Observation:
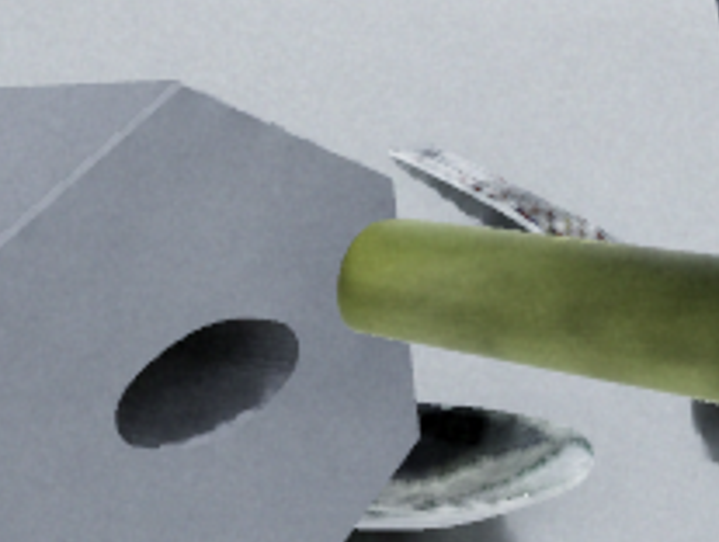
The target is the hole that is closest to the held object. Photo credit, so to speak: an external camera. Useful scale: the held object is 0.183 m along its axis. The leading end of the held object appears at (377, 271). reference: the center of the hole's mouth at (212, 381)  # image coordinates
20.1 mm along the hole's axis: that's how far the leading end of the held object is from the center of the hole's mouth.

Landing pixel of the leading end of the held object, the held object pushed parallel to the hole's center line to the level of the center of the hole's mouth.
(191, 257)
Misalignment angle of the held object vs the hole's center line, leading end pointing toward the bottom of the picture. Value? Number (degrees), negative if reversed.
-3
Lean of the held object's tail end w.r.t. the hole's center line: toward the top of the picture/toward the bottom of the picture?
Down
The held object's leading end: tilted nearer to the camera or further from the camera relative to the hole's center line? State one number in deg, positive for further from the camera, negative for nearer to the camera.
-6
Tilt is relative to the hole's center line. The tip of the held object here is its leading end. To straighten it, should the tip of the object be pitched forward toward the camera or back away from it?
The tip should be pitched back away from the camera.
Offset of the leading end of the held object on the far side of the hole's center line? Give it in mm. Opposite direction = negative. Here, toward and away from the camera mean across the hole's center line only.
-4.2
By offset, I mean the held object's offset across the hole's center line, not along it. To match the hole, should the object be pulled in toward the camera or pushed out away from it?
Pushed out
